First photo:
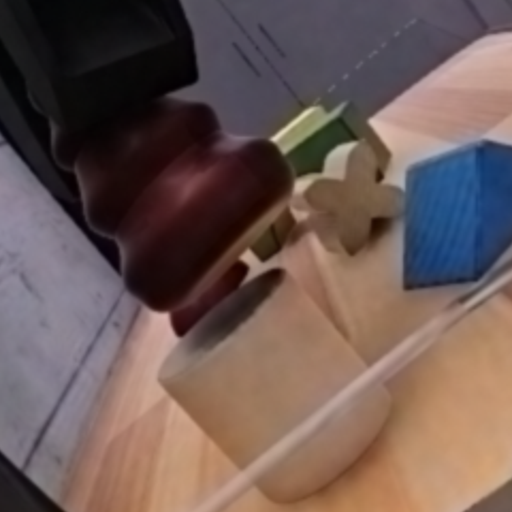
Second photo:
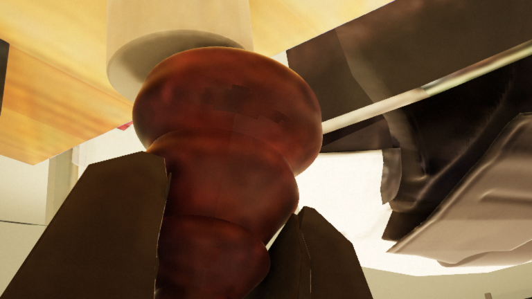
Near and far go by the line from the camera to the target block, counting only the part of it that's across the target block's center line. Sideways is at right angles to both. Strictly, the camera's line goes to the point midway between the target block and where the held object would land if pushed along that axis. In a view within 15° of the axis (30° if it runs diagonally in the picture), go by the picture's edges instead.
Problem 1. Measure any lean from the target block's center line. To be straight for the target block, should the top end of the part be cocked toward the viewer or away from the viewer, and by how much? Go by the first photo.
Toward the viewer, 13°
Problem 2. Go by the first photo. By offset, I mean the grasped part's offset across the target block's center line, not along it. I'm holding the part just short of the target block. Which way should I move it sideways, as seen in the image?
Left.
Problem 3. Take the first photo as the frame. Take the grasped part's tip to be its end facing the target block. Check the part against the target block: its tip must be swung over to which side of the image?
Left
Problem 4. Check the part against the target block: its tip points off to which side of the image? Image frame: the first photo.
Right
